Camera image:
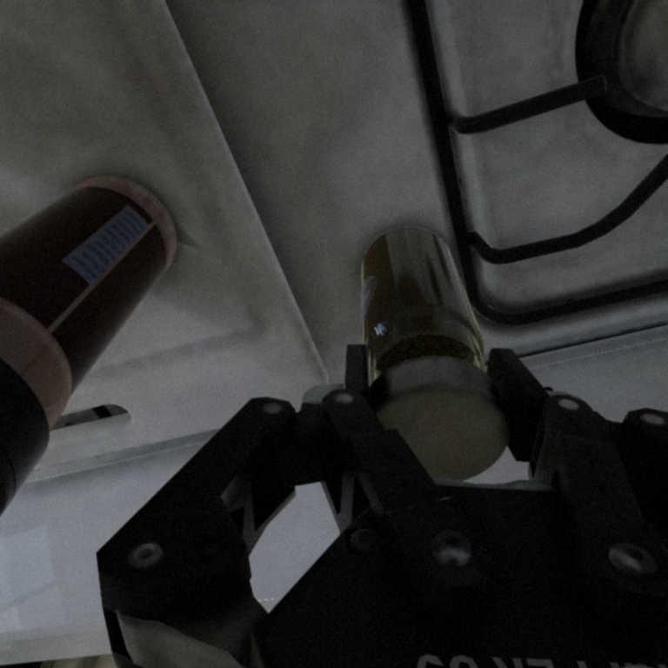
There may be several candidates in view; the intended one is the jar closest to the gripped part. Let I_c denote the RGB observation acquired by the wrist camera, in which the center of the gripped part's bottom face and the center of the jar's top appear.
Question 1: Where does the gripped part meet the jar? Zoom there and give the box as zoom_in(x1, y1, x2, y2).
zoom_in(330, 240, 550, 460)
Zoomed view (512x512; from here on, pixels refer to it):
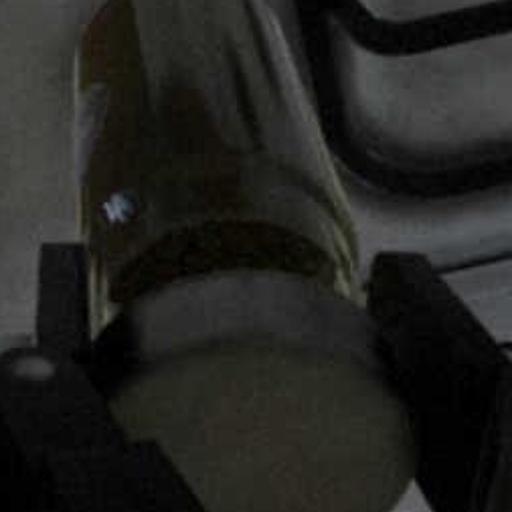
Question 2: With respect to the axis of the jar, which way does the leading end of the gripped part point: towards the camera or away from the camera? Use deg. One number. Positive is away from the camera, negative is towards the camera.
+1
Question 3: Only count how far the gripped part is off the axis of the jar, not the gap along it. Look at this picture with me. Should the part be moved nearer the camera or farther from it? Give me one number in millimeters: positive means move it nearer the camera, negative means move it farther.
+4.6 mm
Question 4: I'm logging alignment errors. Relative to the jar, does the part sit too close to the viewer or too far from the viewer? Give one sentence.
It sits too far from the viewer.
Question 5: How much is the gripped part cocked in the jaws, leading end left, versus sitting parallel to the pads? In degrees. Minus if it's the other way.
-2
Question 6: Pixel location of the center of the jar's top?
[225, 320]
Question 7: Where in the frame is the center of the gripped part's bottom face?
[234, 394]
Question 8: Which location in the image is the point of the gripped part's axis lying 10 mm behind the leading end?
[243, 445]
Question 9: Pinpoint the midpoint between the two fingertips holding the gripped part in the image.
[219, 299]
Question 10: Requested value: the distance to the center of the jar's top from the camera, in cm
16.7 cm
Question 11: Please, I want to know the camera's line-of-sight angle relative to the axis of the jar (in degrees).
40
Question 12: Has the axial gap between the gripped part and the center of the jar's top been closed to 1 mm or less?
No
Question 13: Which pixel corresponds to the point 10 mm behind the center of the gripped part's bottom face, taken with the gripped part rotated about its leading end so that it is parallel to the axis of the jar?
[243, 446]
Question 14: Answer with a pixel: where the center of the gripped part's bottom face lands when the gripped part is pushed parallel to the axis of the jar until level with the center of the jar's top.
[226, 343]
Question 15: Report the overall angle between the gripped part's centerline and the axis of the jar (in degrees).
1
